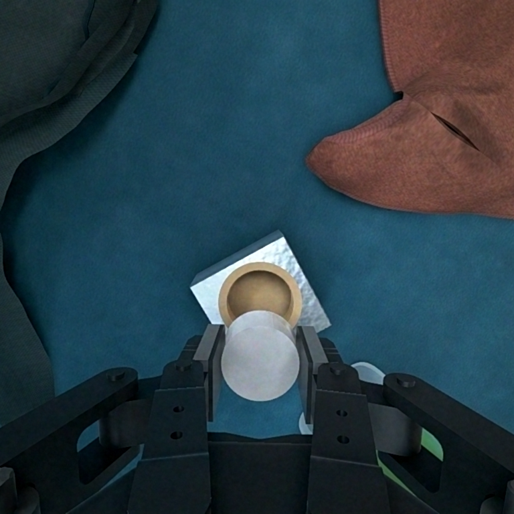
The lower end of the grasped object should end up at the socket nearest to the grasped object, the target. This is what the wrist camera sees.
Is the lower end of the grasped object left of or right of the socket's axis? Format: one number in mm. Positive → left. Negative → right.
1.9
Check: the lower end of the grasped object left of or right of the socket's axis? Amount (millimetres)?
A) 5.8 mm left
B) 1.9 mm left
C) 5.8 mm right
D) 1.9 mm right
B
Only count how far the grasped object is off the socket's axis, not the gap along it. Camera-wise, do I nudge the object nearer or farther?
nearer
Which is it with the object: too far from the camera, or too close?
Too far from the camera, 12.3 mm.
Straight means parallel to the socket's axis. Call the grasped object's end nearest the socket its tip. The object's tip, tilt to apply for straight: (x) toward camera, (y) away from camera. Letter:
x
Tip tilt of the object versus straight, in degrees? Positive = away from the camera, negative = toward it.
+4°
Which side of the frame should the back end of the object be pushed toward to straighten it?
Right
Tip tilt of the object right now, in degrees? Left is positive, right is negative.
-3°
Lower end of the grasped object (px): (260, 347)
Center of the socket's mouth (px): (260, 303)
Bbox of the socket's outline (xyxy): [226, 270, 293, 335]
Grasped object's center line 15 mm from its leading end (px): (260, 360)
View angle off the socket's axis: 17 deg
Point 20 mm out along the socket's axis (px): (261, 317)
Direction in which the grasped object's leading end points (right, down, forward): [0.02, -0.11, 0.99]
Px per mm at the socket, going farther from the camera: 1.9
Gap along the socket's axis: 23.6 mm
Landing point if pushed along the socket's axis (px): (259, 327)
